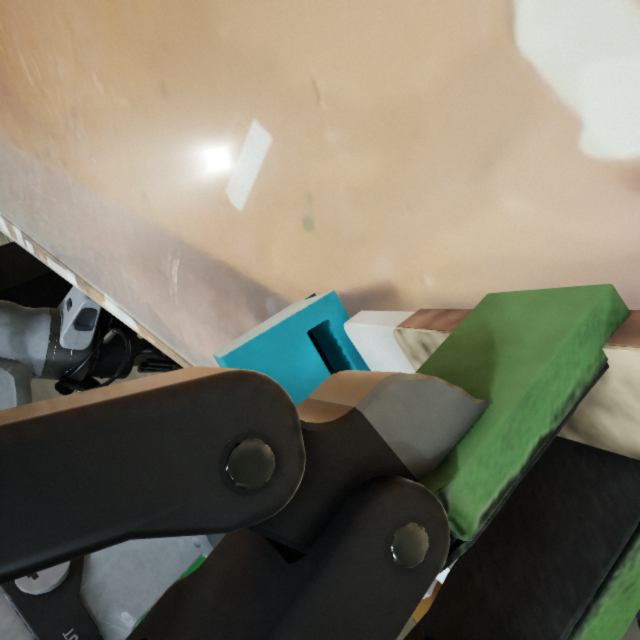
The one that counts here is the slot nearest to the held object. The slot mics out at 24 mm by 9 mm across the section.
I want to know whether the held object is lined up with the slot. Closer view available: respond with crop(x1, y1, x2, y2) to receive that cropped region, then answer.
crop(270, 240, 480, 450)
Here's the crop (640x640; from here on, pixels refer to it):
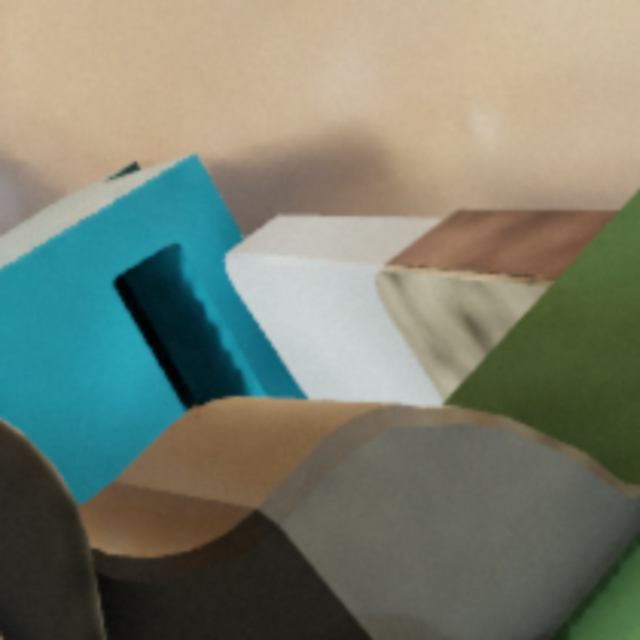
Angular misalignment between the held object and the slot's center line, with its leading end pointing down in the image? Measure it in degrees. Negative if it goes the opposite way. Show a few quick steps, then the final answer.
Leading end at (294, 317)
30 mm back along its center line: (413, 339)
If it were straight, that would be at (405, 319)
The difference has a component of 19.2 px down in the image
At about 10.76 px/mm, that's 19.2 / 10.76 = 1.8 mm
Its tail end leans asin(1.8 / 30) = 3° that way, so its leading end points up in the image
Final answer: -3
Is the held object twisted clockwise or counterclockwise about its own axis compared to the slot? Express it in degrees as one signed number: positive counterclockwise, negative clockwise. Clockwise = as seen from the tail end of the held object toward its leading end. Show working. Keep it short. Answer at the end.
Across its leading end, its midline runs from (266, 338) to (321, 296)
Matched to the slot, that would run from (264, 335) to (322, 298)
So it's rolled about 5° counterclockwise
Final answer: 5
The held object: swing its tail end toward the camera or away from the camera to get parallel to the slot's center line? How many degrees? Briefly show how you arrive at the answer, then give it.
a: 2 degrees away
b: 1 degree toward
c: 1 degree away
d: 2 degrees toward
Leading end at (294, 317)
30 mm back along its center line: (413, 339)
If it were straight, that would be at (405, 319)
The difference has a component of 9.4 px away from the camera
At about 9.93 px/mm, that's 9.4 / 9.93 = 0.9 mm
Its tail end leans asin(0.9 / 30) = 2° that way, so its leading end points toward the camera
Final answer: d
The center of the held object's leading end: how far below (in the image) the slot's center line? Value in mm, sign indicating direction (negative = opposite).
-4.5
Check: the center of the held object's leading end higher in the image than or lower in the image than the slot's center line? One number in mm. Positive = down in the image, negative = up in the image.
-4.5
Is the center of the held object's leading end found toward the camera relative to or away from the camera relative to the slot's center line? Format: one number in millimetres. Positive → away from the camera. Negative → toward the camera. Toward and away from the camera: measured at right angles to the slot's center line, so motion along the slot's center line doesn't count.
9.7
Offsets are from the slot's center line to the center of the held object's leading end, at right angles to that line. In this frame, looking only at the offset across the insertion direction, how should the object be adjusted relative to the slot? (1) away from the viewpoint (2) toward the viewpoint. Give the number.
2
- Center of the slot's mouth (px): (197, 351)
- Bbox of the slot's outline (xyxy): [110, 239, 281, 464]
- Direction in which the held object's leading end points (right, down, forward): [-0.28, -0.02, 0.96]
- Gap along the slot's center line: 4.3 mm
